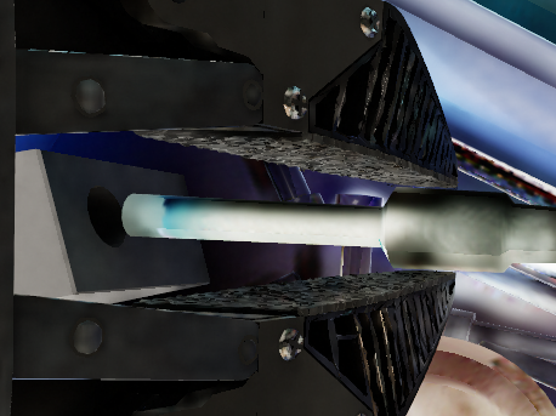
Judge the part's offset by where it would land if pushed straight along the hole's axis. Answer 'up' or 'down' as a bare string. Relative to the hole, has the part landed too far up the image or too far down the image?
down

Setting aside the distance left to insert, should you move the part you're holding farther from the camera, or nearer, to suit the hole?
Farther

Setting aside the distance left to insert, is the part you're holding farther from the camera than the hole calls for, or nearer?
Nearer

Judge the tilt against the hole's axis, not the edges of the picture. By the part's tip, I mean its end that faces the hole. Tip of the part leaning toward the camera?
No

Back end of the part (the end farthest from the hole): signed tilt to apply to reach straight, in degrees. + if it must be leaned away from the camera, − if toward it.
2.5°

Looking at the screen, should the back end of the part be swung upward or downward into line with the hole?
upward
